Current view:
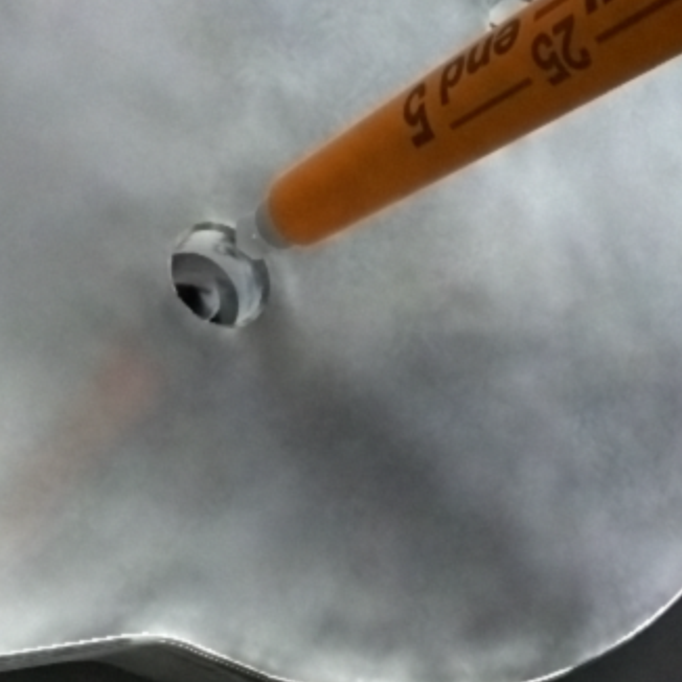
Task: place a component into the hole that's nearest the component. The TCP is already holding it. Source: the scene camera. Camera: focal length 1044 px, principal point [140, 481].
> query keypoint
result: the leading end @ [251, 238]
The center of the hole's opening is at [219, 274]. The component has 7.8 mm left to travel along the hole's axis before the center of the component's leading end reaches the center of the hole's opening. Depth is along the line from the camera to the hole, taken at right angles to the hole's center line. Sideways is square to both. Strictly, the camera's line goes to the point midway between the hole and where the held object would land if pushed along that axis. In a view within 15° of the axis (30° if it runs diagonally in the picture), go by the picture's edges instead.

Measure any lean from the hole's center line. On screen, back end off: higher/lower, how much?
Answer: Lower, 6.2°
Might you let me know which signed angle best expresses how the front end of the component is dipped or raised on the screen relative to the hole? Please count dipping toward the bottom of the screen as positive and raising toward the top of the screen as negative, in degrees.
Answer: -6.2°
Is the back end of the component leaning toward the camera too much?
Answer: Yes
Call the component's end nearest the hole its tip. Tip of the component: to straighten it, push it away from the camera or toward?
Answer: Toward
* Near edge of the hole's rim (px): [188, 303]
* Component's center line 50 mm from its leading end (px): [595, 32]
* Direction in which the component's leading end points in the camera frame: [-0.34, 0.05, 0.94]
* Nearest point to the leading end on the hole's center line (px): [252, 244]
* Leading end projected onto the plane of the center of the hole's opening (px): [218, 268]
